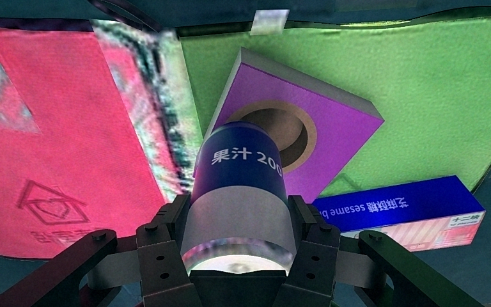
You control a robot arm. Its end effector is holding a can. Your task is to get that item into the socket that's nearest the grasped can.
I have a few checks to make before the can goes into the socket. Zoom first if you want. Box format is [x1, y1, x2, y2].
[110, 50, 350, 290]
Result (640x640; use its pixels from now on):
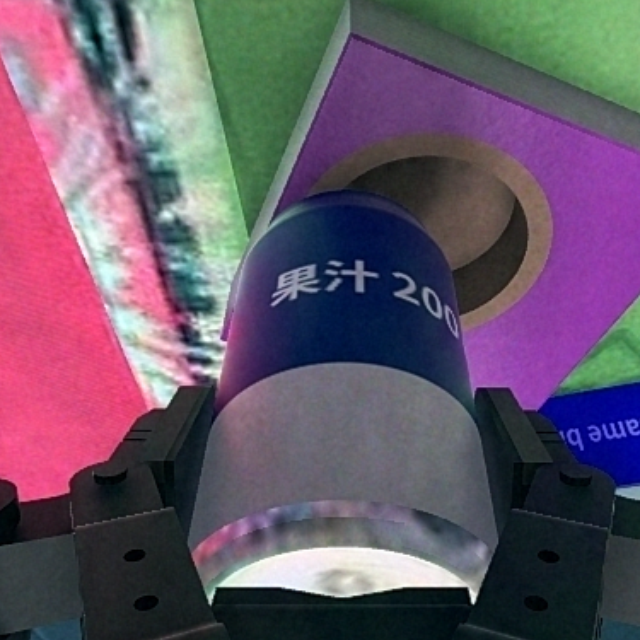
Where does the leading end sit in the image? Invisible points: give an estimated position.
(346, 266)
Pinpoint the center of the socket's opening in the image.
(422, 247)
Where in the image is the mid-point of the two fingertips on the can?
(345, 434)
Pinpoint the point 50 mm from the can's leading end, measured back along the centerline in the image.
(345, 402)
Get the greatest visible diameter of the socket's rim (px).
211 px
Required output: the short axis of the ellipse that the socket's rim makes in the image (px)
166 px
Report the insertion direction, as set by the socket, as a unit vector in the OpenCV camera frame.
[-0.01, -0.65, 0.76]
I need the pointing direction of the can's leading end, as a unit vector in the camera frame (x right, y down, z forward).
[-0.01, -0.61, 0.79]
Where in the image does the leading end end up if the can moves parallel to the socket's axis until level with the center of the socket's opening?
(346, 253)
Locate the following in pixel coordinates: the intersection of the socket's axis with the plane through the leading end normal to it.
(423, 260)
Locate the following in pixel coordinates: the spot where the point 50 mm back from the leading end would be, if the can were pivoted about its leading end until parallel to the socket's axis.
(345, 408)
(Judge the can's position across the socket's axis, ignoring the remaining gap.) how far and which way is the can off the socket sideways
21.3 mm left
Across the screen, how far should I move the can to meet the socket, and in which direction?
21.3 mm to the right
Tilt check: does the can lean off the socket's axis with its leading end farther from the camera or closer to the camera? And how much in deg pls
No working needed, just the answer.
Farther, 2°
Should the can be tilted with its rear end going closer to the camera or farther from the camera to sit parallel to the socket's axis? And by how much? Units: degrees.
Farther, 2°
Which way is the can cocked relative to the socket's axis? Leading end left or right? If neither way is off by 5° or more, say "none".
none
